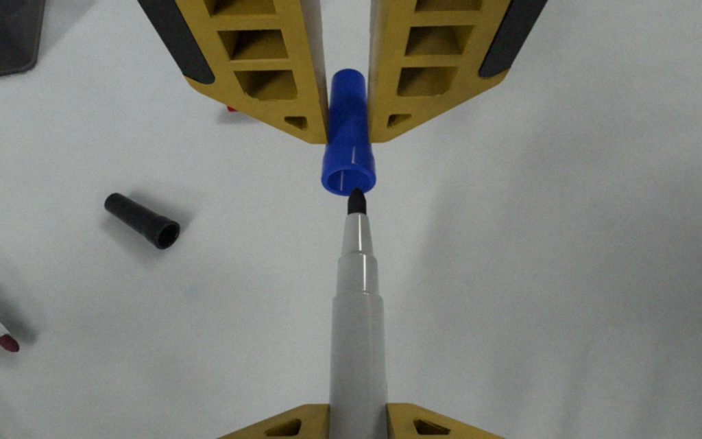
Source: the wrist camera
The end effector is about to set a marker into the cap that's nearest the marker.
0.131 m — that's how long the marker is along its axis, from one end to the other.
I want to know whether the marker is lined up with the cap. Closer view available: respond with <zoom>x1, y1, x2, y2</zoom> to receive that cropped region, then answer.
<zoom>280, 140, 430, 290</zoom>
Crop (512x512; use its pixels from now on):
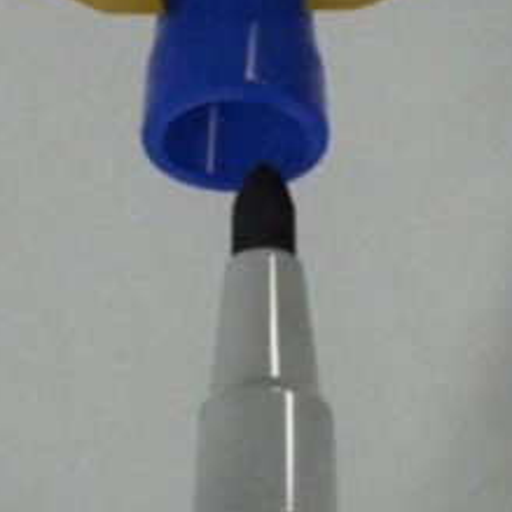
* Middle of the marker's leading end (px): x=263, y=164
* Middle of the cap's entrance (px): x=235, y=143
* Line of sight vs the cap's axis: 56°
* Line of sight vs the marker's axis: 57°
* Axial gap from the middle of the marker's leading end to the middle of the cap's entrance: 2.0 mm
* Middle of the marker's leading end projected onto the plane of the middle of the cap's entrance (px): x=262, y=141
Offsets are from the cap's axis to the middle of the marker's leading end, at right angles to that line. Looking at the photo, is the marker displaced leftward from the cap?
No
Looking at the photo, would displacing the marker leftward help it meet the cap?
Yes
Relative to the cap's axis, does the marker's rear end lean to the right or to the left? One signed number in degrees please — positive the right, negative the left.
0
